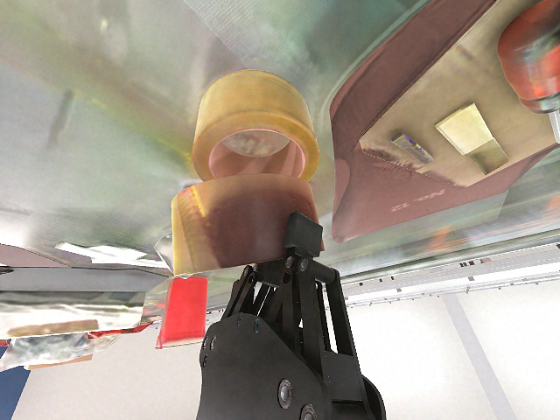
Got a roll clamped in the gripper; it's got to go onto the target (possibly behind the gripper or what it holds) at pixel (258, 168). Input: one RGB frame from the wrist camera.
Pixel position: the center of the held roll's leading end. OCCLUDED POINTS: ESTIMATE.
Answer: (246, 202)

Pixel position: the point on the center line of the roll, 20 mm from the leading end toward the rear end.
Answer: (249, 228)

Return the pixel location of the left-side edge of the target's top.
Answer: (193, 169)

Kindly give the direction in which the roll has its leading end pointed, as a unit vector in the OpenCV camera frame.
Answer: [-0.16, -0.96, 0.23]

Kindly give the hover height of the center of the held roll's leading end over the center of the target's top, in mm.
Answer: 37.0 mm

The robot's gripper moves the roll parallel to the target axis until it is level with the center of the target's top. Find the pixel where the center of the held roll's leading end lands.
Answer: (245, 165)

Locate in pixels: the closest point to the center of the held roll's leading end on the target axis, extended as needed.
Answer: (260, 204)

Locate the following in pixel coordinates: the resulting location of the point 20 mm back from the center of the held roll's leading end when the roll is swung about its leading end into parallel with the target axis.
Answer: (246, 226)

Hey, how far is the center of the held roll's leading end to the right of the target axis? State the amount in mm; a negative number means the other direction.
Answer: -10.9

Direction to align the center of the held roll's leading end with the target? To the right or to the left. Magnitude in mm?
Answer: Right, 10.9 mm

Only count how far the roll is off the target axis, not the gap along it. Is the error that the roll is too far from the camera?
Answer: No

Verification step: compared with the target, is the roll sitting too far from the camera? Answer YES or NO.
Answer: NO

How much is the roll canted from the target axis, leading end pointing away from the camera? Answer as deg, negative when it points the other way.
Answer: -15

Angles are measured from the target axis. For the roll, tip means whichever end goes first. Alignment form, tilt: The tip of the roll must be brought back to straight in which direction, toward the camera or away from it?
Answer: The tip must be brought back 15° away from the camera.

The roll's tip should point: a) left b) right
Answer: b

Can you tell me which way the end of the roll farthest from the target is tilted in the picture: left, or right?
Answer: Right
